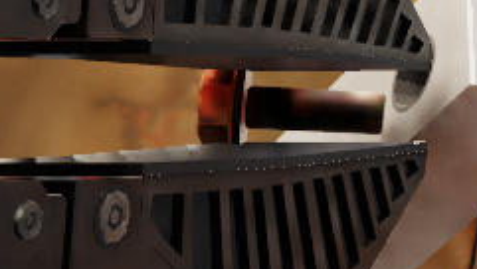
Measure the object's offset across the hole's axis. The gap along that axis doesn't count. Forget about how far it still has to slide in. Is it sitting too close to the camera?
Yes

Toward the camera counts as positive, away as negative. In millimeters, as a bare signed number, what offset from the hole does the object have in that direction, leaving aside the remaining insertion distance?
1

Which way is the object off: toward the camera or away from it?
Toward the camera, 1 mm.

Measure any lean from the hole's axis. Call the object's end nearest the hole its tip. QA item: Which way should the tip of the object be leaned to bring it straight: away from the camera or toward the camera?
The tip should be leaned 25.1° away from the camera.

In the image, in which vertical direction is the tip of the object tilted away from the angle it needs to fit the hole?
Up

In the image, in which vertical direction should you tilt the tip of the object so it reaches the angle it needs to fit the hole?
Down

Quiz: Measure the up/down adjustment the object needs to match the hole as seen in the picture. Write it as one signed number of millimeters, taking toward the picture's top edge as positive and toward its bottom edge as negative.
+6 mm

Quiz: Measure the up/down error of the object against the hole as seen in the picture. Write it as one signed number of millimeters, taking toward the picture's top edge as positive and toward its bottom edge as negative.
-6 mm
